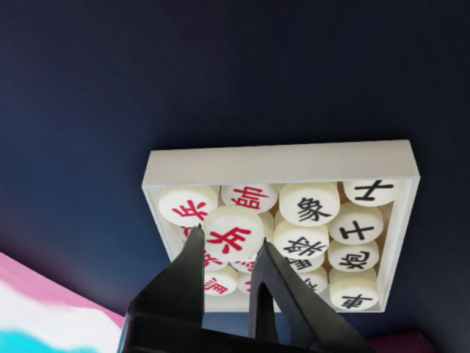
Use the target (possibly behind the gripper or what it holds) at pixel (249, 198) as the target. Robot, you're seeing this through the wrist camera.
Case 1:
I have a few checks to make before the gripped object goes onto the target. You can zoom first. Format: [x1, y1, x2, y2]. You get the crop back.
[160, 120, 320, 280]
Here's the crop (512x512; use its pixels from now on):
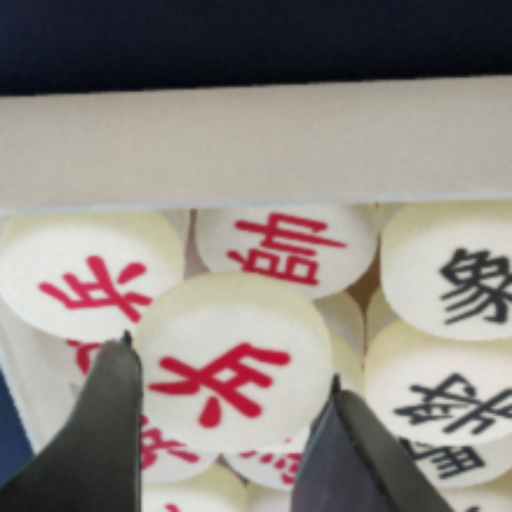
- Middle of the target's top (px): (285,250)
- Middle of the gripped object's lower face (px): (231,340)
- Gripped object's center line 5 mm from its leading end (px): (231,366)
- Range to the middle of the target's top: 21.0 cm
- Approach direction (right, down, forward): [0.06, -0.73, 0.68]
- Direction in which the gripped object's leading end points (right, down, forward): [-0.01, -0.58, 0.81]

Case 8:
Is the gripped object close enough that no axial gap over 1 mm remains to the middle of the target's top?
No
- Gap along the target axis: 18.4 mm
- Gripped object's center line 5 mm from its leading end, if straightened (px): (228,370)
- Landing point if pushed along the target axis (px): (239,237)

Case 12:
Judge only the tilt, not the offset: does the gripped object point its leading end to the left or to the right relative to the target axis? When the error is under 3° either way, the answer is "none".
Left

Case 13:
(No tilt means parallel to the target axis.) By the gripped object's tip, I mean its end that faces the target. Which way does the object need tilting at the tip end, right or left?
Right

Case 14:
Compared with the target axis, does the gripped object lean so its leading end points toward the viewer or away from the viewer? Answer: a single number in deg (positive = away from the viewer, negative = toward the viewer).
11

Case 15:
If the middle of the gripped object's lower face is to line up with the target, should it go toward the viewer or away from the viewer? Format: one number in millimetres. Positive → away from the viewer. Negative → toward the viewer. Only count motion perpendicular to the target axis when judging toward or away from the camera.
2.1

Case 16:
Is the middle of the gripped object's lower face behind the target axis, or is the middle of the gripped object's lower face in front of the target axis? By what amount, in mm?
2.1 mm in front
